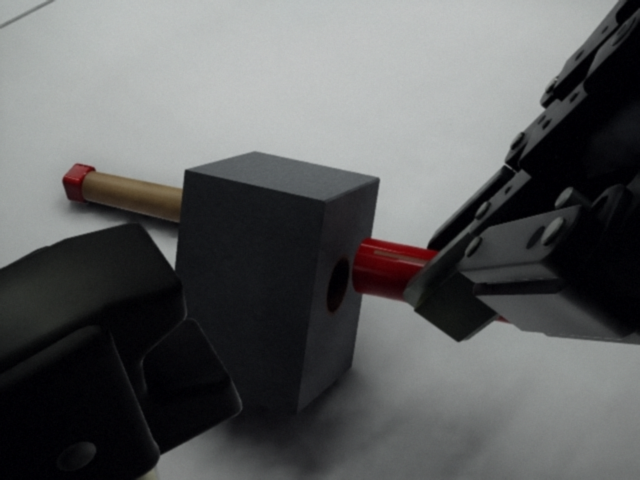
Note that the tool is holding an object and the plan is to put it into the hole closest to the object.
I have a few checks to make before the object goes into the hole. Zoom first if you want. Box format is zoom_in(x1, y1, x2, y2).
zoom_in(280, 160, 450, 330)
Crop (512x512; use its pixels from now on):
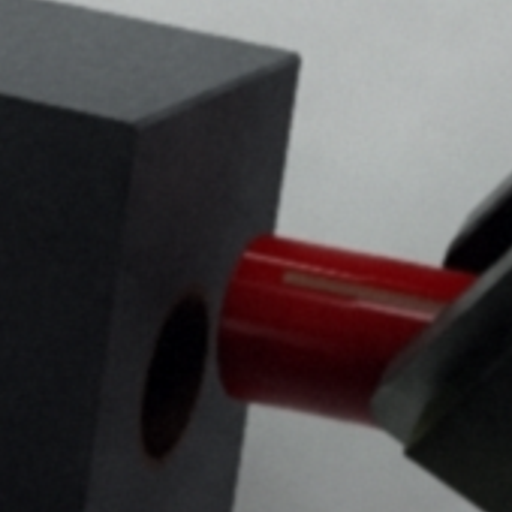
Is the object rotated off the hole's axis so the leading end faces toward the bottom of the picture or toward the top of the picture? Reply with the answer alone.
down
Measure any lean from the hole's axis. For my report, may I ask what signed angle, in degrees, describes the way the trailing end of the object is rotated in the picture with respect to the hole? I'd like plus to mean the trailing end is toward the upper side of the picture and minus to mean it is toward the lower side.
+2°
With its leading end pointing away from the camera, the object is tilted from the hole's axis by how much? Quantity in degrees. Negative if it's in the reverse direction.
+3
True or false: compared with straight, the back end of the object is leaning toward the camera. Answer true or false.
true
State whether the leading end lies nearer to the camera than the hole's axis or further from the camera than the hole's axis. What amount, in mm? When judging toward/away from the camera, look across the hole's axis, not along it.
4.4 mm nearer
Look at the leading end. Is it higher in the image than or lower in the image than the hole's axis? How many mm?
7.0 mm higher
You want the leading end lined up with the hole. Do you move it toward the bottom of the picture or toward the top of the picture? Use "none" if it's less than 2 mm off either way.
down
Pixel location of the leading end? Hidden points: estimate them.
x=248, y=316
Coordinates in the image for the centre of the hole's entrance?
x=175, y=375
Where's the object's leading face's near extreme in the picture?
x=219, y=308
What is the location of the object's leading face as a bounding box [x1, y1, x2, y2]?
[214, 234, 281, 399]
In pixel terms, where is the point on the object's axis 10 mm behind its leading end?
x=350, y=337
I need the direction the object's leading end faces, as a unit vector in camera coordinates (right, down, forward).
[-0.90, -0.18, 0.39]
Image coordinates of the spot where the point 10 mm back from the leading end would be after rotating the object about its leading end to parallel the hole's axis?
x=351, y=341
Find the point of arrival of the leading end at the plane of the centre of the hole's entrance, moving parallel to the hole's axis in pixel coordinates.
x=178, y=299
